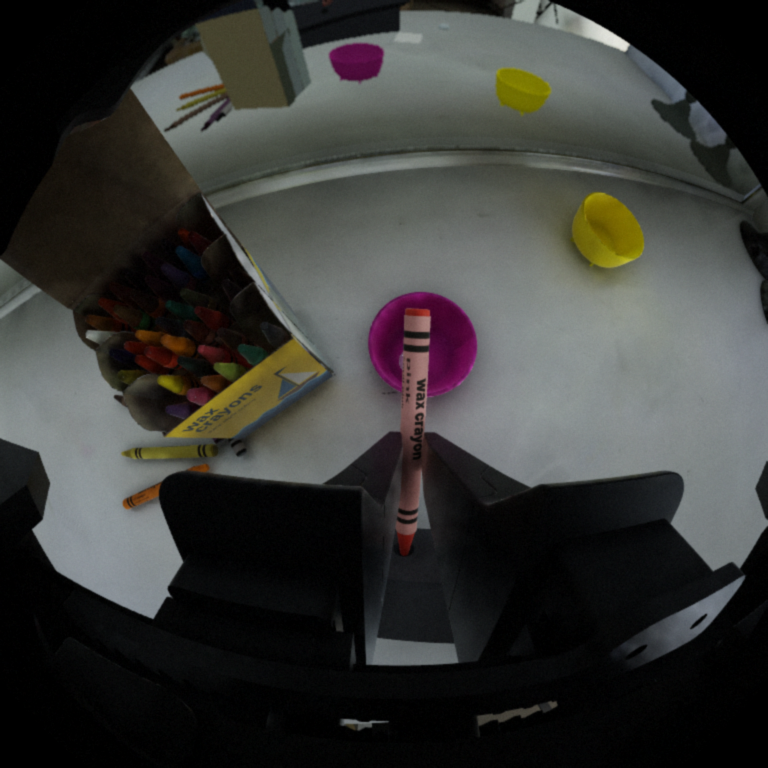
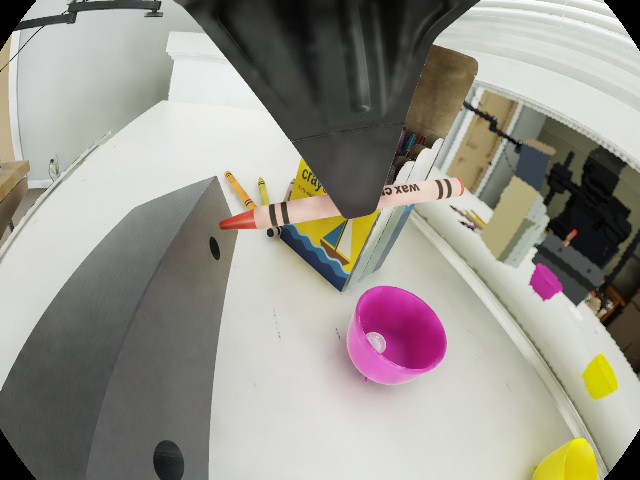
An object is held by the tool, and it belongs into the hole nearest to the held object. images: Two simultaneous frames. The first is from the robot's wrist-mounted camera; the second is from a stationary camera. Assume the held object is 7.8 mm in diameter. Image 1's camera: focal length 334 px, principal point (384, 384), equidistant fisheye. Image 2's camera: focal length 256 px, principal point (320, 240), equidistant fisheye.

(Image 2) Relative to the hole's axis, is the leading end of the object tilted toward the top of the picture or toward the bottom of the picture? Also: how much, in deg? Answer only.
up, 5 degrees

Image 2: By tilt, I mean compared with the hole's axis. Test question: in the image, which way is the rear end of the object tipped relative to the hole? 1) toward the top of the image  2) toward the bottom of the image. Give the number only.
2

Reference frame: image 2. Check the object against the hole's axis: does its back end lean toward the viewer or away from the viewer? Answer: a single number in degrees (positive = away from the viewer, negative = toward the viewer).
1

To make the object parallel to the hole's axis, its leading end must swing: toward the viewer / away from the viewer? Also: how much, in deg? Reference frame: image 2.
away, 1 degree

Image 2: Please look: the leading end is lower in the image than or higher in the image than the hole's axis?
higher

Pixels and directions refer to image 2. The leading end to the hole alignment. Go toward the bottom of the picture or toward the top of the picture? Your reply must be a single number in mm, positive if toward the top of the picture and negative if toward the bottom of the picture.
-7.3

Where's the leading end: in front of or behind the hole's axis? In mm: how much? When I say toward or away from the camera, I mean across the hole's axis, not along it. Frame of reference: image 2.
in front, 4.4 mm
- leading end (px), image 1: (404, 553)
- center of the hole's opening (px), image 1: (403, 548)
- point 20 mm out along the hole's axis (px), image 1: (404, 514)
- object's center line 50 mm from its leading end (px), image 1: (411, 440)
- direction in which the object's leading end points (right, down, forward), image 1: [-0.02, 0.97, 0.24]
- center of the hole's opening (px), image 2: (214, 248)
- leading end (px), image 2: (220, 225)
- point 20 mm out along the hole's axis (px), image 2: (264, 234)
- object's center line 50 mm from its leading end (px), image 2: (360, 200)
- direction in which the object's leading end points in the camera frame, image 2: [-0.98, 0.18, -0.06]
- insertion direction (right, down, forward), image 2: [-0.96, 0.26, -0.03]
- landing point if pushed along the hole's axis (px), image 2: (205, 230)
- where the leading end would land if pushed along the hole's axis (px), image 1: (403, 563)
